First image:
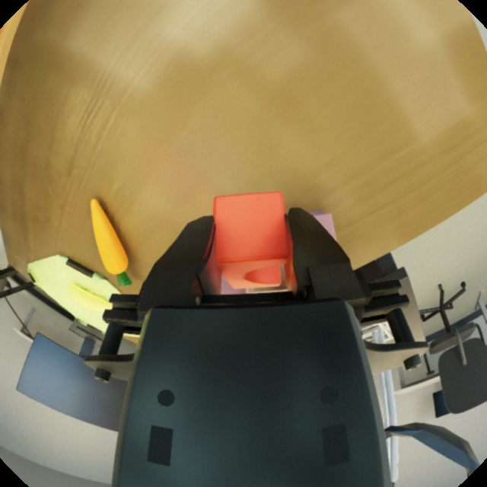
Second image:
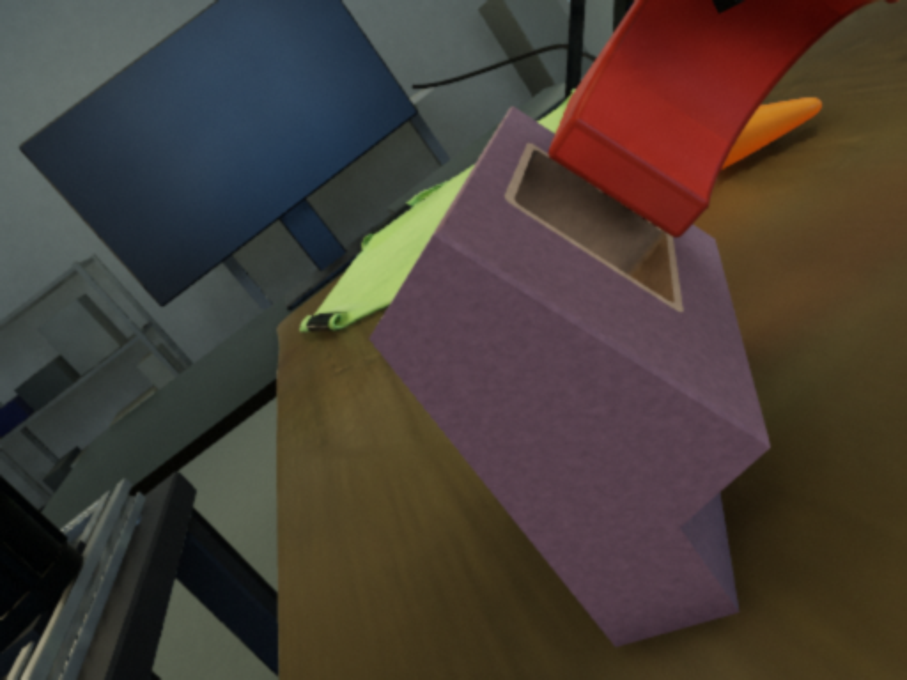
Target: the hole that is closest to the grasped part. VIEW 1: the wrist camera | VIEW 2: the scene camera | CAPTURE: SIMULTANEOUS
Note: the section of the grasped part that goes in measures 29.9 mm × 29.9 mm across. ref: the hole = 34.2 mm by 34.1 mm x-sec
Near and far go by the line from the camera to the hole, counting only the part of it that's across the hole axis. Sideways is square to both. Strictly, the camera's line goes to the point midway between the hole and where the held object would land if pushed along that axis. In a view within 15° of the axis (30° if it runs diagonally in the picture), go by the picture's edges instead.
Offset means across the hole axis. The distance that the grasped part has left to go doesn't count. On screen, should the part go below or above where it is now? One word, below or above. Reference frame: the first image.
above

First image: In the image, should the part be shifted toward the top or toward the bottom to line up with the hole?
Toward the top

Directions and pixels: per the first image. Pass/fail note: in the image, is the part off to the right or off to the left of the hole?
Off to the left

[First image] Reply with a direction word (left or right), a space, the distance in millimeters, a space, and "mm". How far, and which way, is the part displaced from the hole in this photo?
left 10.5 mm

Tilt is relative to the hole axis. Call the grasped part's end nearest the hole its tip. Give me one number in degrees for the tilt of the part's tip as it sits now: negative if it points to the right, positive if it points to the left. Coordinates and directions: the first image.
+8.9°

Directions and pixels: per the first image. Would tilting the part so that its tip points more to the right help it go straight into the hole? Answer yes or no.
yes
